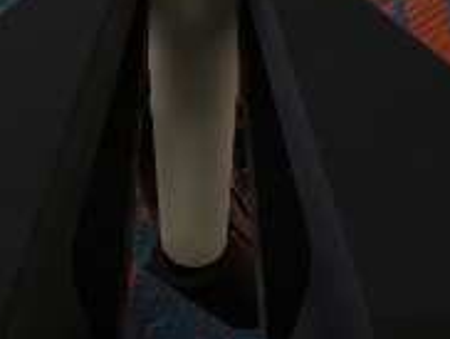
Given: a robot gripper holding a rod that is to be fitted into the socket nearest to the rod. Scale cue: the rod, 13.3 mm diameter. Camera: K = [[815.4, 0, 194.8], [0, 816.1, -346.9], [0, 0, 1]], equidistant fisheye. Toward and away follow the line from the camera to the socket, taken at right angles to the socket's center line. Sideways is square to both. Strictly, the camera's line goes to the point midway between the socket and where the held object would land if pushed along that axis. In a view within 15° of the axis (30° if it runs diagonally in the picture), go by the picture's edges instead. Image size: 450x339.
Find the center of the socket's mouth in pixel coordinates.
(191, 249)
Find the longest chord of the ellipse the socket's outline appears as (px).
61 px
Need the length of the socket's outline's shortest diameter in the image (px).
50 px
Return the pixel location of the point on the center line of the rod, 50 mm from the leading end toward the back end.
(193, 113)
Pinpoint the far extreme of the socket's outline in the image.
(172, 233)
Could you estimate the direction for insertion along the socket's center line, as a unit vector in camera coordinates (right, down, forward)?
[0.40, 0.83, 0.38]
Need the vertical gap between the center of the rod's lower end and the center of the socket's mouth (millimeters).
6.4 mm
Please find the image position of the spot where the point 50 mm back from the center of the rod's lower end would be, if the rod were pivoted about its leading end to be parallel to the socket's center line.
(72, 128)
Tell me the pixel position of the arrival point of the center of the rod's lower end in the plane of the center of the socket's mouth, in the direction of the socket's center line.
(206, 249)
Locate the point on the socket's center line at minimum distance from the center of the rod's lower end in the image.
(179, 239)
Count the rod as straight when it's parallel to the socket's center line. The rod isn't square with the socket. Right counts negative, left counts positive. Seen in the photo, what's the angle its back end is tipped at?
-18°
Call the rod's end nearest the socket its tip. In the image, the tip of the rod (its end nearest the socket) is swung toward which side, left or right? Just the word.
left
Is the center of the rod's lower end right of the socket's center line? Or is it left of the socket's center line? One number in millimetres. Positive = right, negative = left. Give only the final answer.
2.0
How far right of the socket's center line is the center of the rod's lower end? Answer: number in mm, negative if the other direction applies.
2.0
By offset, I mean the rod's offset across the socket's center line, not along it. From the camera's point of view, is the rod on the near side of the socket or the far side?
The near side.
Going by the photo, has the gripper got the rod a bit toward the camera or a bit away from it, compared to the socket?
A bit toward the camera, 2.8 mm.
